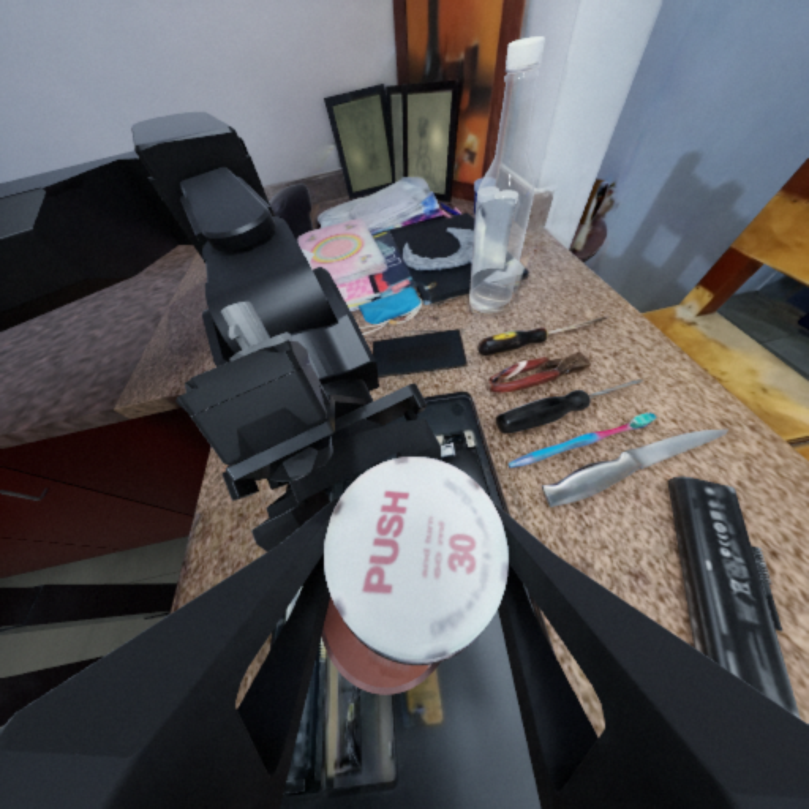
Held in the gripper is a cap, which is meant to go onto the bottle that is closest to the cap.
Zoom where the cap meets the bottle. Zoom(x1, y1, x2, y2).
zoom(240, 410, 630, 800)
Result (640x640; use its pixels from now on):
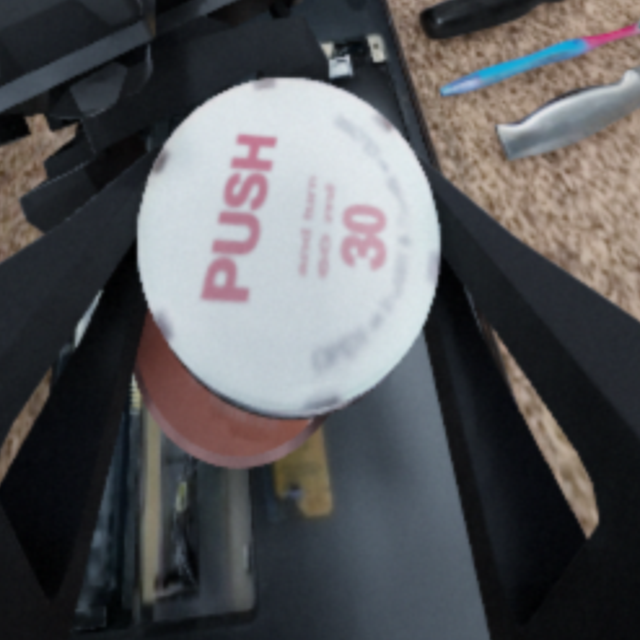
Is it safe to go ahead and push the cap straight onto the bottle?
No. Tilt the cap's tail end 6.2° to the left and 8.3° toward the bottom of the picture, pivoting on its leading end. Move the cap 11.3 mm to the left and 13.5 mm toward the bottom of the picture. Then push it straight on.
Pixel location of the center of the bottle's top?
(239, 302)
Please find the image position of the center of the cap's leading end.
(286, 226)
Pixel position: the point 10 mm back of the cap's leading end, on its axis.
(286, 212)
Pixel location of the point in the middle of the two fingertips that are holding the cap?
(285, 170)
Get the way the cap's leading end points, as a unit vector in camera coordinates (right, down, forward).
[0.02, 0.67, 0.74]
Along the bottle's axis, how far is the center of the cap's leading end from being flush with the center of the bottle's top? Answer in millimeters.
Unclear when looking along the axis: about 0 to 10 mm. A look from the side would help.
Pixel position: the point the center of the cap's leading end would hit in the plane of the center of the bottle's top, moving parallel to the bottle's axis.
(290, 230)
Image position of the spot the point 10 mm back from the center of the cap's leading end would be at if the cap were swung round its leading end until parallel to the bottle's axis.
(281, 220)
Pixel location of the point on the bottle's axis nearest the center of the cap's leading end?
(231, 303)
